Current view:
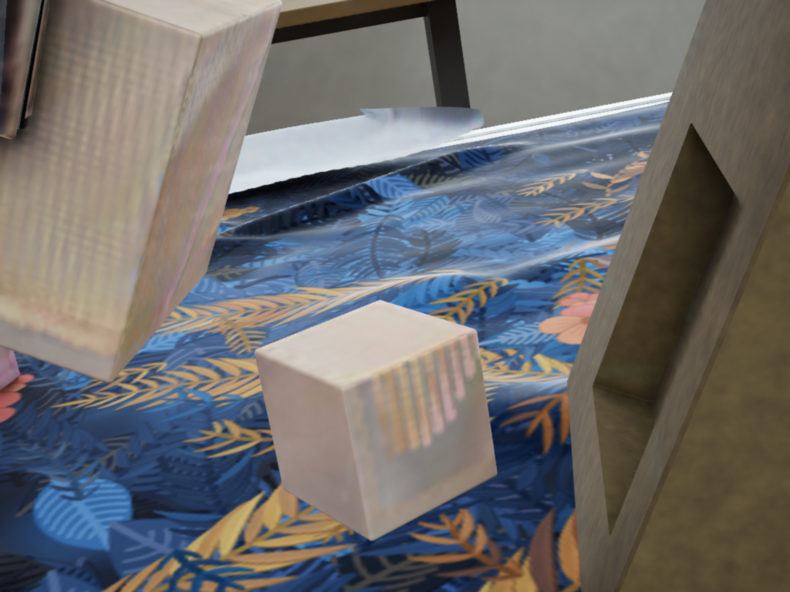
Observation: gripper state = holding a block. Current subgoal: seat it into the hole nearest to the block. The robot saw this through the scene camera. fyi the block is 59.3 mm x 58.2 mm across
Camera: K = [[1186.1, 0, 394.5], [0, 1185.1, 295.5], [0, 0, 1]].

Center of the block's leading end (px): [204, 176]
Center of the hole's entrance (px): [653, 312]
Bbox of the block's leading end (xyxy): [110, 0, 283, 386]
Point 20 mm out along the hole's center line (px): [549, 281]
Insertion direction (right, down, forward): [0.96, 0.29, -0.01]
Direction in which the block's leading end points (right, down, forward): [0.95, 0.33, 0.00]
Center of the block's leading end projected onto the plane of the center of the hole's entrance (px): [666, 313]
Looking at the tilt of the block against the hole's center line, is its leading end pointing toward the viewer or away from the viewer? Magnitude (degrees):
0.3° away
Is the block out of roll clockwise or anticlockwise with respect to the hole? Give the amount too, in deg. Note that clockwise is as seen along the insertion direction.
1.5° anticlockwise
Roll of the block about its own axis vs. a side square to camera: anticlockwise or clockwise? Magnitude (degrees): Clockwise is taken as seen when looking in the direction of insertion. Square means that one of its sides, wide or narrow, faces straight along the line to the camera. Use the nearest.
17.1° clockwise
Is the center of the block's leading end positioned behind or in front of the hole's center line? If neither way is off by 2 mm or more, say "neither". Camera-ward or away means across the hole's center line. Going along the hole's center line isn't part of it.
In front
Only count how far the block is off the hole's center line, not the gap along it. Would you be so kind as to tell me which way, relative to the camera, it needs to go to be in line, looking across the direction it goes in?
Away from the camera
